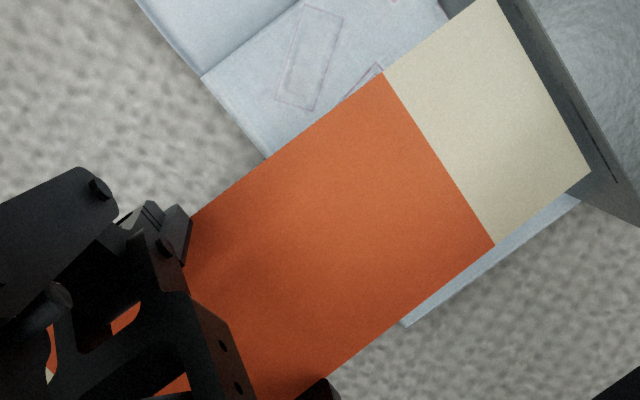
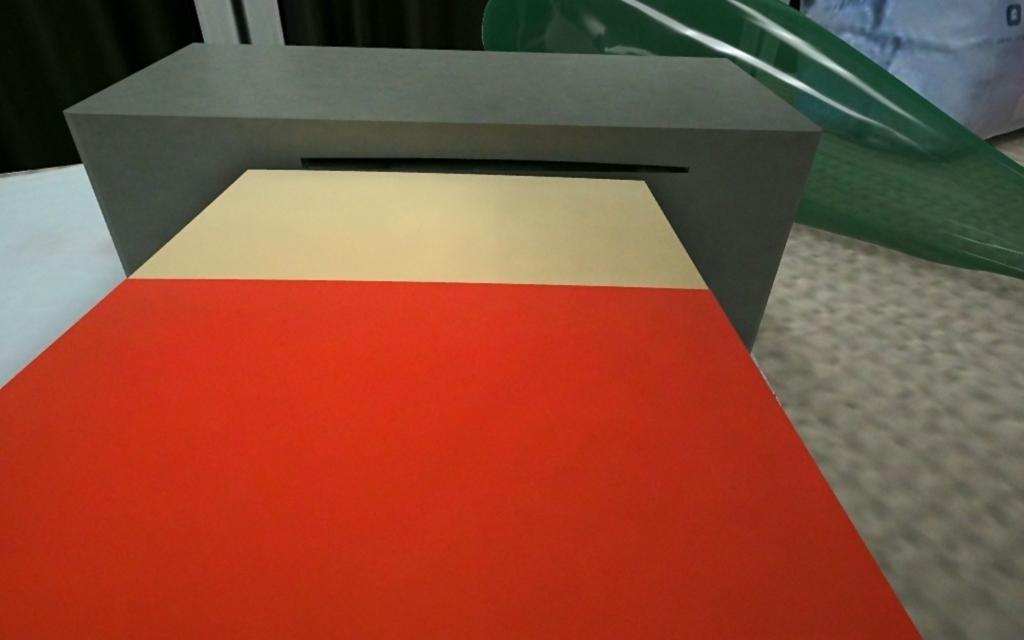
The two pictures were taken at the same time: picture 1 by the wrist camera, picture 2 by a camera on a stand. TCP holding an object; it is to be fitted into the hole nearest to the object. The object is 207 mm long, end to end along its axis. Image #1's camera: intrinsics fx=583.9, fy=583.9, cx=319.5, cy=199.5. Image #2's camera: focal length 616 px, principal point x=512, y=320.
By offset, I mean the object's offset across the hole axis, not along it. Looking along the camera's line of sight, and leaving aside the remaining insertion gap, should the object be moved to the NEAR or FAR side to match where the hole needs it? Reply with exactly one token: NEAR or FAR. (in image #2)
NEAR
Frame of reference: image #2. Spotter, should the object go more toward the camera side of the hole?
Yes
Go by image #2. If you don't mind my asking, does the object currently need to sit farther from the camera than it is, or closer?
closer
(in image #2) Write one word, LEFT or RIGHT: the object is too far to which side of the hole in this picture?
LEFT
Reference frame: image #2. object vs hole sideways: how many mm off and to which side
8 mm, left
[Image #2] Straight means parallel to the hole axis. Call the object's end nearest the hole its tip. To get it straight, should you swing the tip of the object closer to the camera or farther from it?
closer
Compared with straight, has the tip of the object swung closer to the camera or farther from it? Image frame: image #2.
farther
